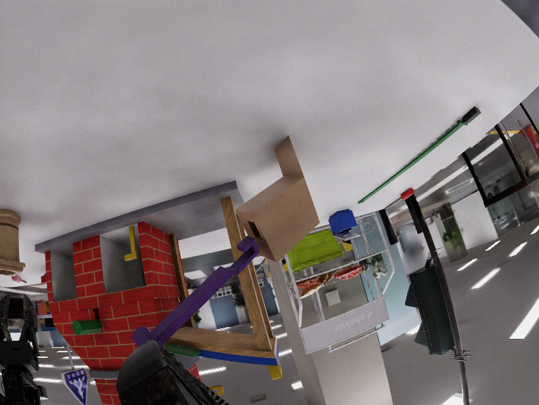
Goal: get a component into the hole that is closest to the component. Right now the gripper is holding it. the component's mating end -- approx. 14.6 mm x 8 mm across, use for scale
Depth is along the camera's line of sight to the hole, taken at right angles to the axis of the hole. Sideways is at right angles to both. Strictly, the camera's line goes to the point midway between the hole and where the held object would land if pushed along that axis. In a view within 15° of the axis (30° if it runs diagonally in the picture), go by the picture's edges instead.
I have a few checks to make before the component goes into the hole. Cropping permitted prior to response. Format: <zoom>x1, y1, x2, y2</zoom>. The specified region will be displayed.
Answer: <zoom>210, 200, 310, 300</zoom>
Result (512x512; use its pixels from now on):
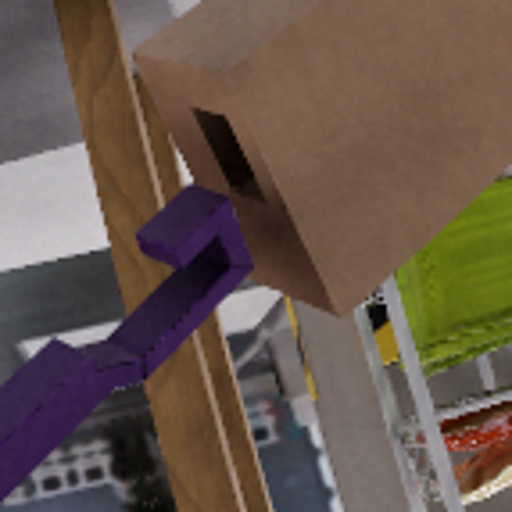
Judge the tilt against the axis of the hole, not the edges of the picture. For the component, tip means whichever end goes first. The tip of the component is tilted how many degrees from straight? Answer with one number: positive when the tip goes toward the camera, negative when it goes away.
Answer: -6.4°
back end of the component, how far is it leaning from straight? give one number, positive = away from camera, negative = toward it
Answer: -6.4°
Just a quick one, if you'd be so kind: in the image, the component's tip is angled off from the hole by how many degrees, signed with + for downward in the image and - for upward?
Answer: -5.3°
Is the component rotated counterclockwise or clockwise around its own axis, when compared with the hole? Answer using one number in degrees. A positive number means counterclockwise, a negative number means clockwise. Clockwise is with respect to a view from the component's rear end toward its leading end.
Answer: -11.5
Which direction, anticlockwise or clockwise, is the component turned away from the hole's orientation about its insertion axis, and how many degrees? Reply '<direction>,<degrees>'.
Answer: clockwise,11.5
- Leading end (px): x=223, y=225
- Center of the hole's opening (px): x=229, y=155
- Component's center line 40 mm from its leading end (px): x=33, y=412
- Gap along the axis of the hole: 6.9 mm
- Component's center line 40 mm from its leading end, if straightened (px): x=9, y=394
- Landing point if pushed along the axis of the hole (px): x=257, y=197
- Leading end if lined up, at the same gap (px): x=194, y=182
